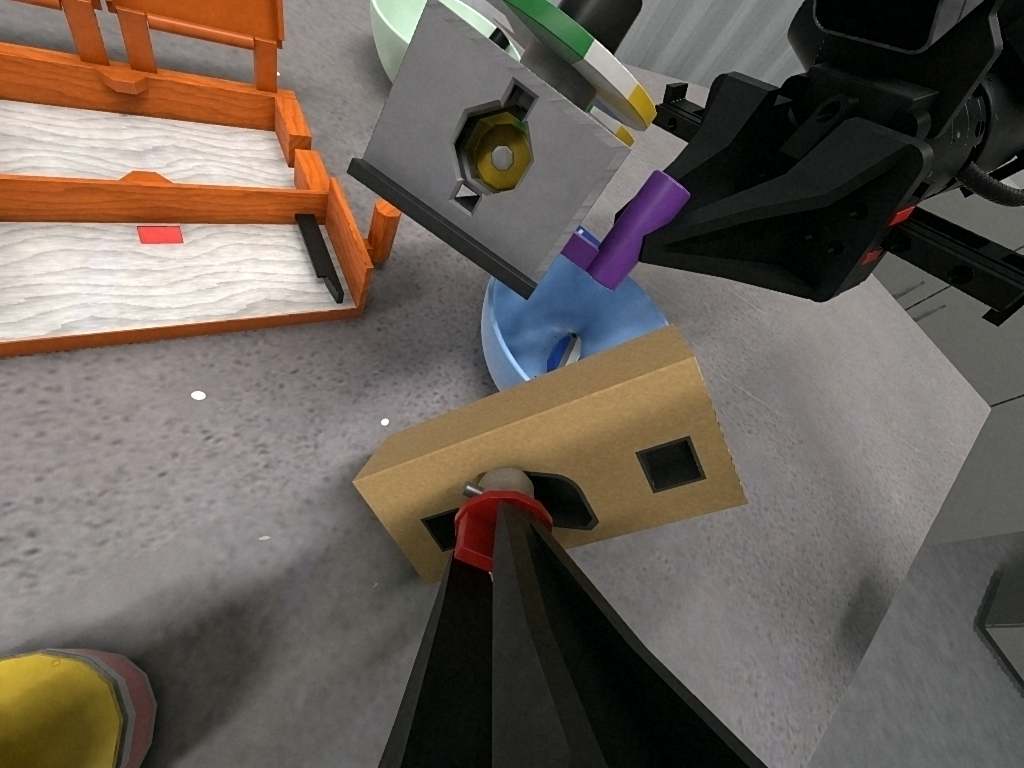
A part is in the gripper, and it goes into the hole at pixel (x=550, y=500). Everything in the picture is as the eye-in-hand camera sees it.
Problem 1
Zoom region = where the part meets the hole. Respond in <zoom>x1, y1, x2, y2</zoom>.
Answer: <zoom>370, 390, 630, 650</zoom>
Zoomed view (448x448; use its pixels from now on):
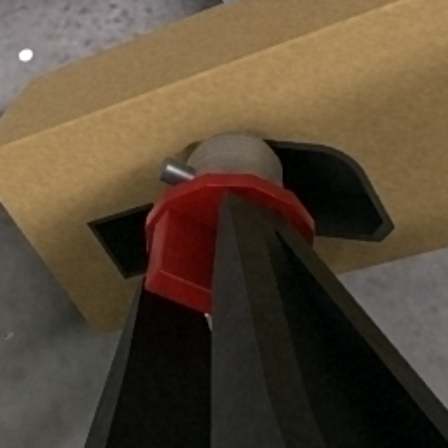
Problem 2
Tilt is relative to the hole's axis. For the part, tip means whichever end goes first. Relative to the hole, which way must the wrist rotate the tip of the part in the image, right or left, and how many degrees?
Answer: Right, 7 degrees
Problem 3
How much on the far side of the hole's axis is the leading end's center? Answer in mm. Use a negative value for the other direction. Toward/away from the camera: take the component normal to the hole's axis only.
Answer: -5
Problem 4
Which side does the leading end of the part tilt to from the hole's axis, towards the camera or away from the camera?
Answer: towards
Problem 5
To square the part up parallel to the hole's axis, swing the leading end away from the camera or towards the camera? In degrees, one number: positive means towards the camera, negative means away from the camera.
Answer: -5
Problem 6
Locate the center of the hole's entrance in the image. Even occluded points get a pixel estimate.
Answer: [311, 191]
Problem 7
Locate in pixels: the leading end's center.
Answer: [235, 160]
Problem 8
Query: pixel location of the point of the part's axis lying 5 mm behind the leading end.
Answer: [233, 181]
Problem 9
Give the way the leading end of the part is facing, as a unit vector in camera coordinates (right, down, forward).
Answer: [0.03, -0.51, 0.86]
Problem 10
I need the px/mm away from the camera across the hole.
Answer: 4.4
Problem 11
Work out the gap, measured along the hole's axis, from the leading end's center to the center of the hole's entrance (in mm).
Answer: 2 mm
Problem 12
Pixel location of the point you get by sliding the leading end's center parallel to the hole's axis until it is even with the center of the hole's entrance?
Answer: [236, 154]
